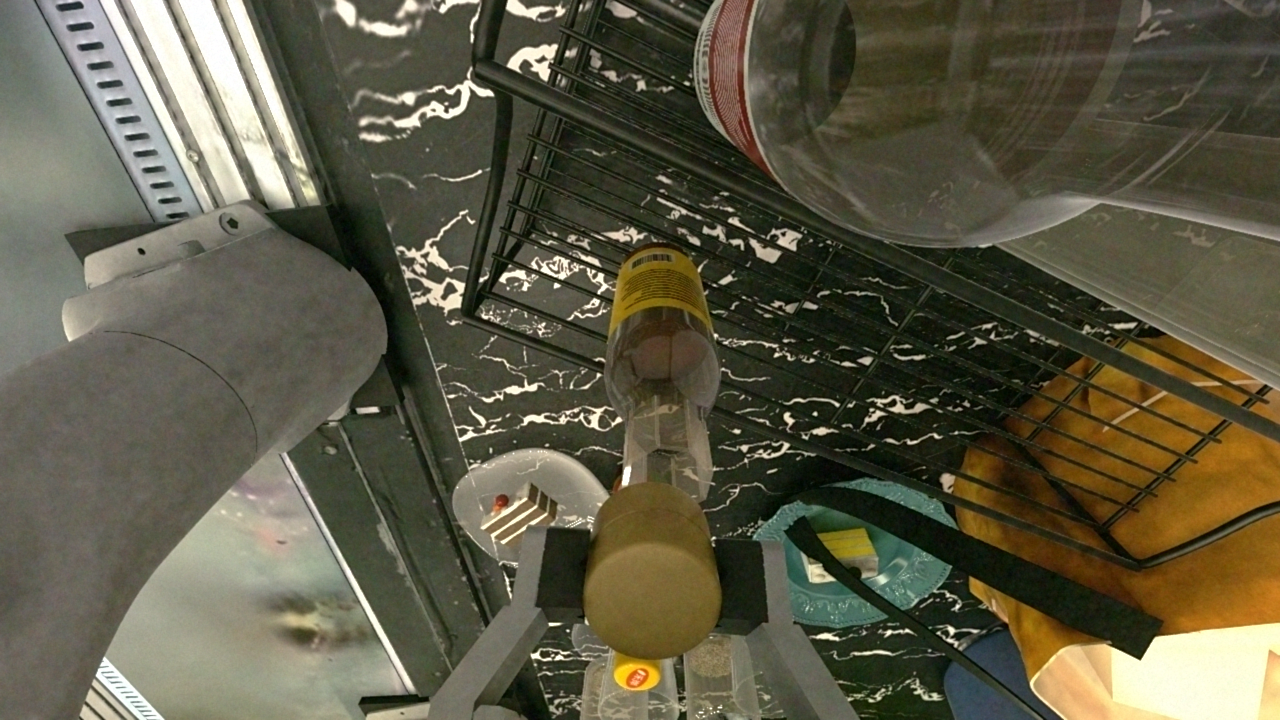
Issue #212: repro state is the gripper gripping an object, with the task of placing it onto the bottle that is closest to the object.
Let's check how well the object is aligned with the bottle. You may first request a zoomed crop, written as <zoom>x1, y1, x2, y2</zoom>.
<zoom>470, 390, 800, 720</zoom>
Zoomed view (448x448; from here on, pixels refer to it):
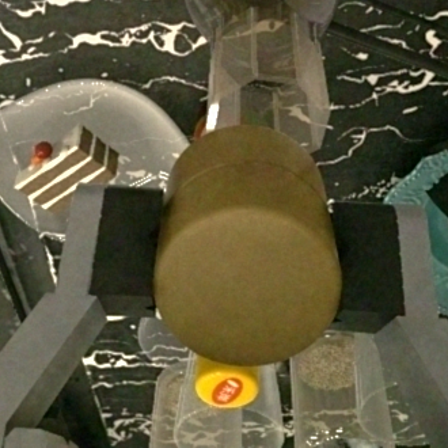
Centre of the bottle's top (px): (267, 122)
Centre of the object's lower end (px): (244, 194)
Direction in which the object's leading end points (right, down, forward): [0.00, -0.25, 0.97]
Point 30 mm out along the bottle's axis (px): (272, 255)
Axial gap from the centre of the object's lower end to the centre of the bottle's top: 8.3 mm
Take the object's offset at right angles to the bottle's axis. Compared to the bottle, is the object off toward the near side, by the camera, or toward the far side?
Toward the far side, 10.0 mm.
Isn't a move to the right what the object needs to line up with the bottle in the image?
Yes
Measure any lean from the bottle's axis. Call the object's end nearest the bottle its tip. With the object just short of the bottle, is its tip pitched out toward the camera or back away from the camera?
Back away from the camera
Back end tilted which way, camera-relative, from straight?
Toward the camera.
